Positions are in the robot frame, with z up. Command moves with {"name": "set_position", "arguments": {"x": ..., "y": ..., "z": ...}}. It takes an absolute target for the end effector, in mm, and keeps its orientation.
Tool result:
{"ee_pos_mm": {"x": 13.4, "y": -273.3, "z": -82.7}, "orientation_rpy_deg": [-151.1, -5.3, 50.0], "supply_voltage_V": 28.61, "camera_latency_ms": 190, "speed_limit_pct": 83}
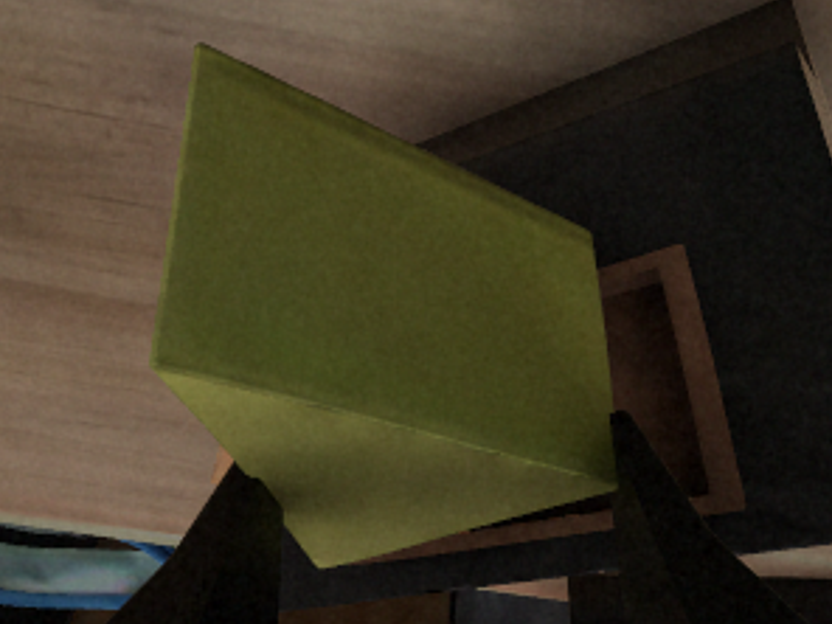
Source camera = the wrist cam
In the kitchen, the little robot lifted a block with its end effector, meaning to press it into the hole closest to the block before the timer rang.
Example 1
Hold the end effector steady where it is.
{"name": "set_position", "arguments": {"x": 13.4, "y": -273.3, "z": -82.7}}

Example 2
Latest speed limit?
83%
